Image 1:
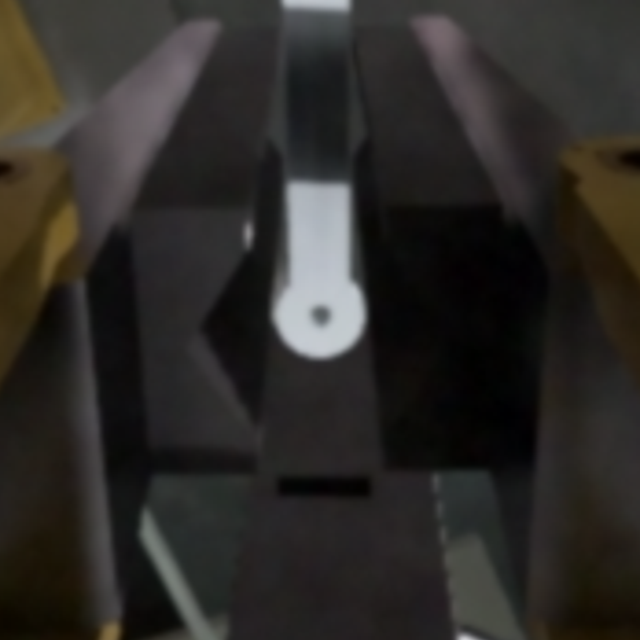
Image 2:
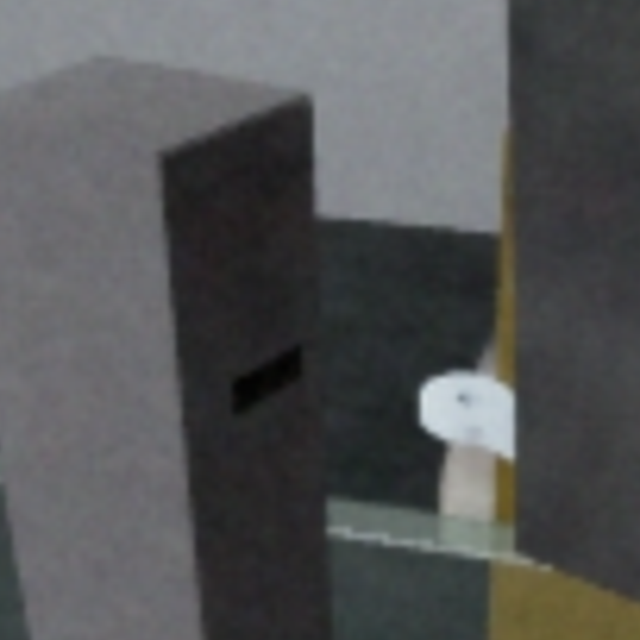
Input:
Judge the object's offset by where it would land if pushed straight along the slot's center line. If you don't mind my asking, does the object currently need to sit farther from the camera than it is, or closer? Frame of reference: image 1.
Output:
farther
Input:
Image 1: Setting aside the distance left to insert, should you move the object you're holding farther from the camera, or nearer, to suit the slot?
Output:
Farther
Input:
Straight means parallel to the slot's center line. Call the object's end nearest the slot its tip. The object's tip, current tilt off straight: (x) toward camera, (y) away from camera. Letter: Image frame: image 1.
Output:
x
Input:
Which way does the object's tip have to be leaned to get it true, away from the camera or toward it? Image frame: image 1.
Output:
Away
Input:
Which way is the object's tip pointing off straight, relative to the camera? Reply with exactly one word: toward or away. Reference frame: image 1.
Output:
toward
